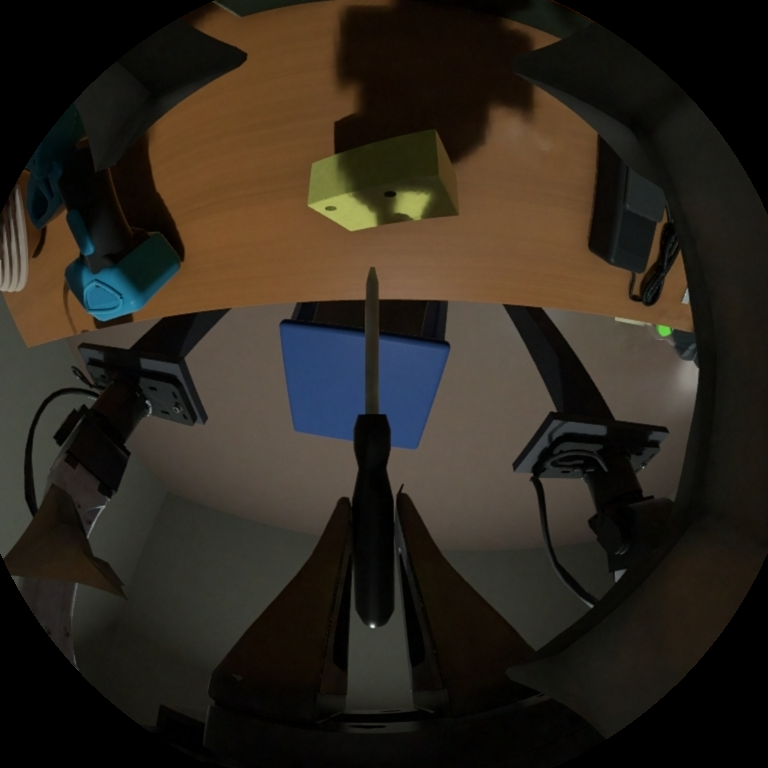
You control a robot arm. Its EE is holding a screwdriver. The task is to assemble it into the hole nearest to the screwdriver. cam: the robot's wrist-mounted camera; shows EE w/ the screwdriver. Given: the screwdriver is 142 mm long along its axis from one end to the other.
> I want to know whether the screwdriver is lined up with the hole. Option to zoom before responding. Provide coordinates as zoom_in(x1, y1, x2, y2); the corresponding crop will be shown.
zoom_in(270, 130, 490, 350)
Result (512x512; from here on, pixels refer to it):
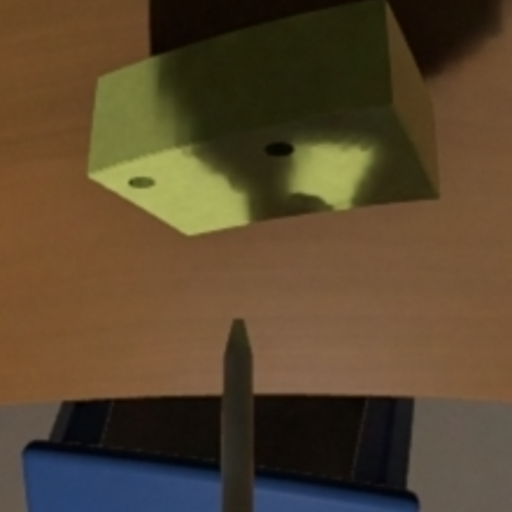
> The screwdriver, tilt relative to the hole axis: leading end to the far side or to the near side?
far side
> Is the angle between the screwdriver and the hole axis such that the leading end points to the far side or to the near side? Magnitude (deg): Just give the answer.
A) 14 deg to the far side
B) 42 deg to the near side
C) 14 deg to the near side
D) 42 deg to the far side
A
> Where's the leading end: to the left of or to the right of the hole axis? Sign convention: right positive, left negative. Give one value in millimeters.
-6.7
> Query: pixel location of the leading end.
[238, 320]
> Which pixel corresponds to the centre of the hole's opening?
[279, 149]
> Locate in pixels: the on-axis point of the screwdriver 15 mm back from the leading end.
[237, 401]
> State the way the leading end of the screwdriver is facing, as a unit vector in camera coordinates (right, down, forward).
[-0.01, -0.99, 0.11]
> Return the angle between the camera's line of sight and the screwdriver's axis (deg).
61 deg
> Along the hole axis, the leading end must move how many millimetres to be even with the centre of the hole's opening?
33.5 mm
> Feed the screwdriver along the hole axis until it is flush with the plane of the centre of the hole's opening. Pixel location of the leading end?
[241, 150]
